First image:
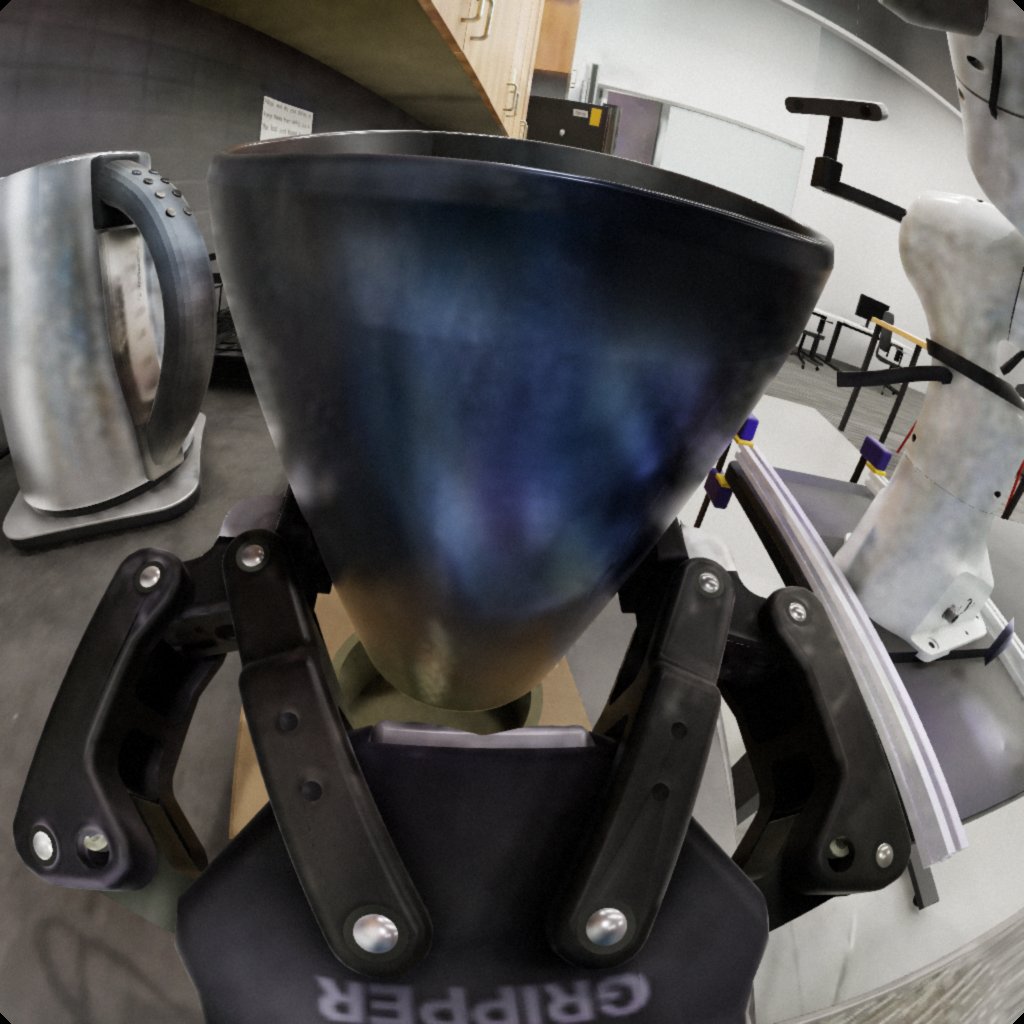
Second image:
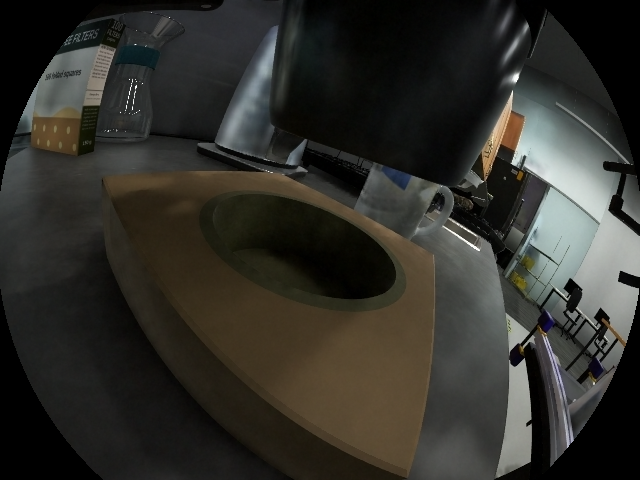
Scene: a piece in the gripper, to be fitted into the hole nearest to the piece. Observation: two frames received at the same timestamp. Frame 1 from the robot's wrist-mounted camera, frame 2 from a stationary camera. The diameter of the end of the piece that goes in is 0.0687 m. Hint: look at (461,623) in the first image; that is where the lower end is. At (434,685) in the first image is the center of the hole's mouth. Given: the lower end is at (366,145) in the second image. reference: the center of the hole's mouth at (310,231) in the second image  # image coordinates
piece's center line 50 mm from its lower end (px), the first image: (475,507)
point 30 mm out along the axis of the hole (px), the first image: (435,631)
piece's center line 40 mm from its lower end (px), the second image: (402,32)
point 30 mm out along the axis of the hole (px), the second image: (341,154)
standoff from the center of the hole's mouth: 35 mm
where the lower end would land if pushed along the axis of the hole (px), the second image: (324,243)
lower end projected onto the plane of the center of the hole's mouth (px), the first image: (456,688)

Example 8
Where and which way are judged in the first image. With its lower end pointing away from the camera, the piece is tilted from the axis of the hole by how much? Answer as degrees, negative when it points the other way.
10

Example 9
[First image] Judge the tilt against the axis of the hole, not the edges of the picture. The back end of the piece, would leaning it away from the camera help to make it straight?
Yes

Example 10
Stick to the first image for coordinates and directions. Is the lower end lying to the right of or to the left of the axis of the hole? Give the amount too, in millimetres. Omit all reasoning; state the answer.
right, 8 mm

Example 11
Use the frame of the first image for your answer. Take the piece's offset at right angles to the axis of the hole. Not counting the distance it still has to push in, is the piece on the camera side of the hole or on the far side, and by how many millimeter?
On the camera side, 1 mm.

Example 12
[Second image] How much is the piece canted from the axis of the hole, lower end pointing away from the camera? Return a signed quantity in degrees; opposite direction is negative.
9

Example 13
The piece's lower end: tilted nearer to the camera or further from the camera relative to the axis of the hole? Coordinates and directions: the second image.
further
